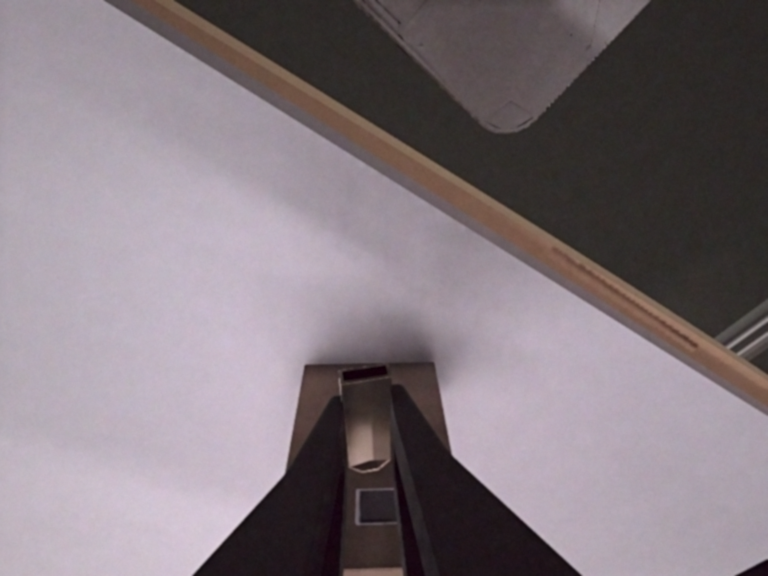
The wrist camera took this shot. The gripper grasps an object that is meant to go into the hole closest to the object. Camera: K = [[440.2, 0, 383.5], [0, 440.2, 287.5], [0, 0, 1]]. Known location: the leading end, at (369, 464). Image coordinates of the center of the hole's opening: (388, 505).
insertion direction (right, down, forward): [0.00, 0.85, 0.53]
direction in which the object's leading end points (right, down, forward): [0.01, 0.80, 0.60]
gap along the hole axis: 20 mm
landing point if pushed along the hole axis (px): (370, 506)
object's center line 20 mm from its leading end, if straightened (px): (367, 414)
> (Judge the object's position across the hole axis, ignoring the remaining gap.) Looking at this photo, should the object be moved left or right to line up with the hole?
It should be moved right.
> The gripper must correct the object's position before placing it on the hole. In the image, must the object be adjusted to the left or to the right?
To the right
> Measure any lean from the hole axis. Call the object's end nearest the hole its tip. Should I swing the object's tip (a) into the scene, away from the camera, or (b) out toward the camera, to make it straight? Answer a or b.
b
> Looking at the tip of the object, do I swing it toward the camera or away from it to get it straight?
Toward
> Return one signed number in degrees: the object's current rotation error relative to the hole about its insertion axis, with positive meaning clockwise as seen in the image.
-9.4
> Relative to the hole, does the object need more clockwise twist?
Yes.
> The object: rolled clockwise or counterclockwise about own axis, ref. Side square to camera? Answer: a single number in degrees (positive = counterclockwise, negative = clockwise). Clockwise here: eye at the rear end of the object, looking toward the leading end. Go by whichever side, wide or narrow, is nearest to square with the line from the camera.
7.1
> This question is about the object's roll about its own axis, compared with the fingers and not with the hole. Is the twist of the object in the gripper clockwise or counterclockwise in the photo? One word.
counterclockwise
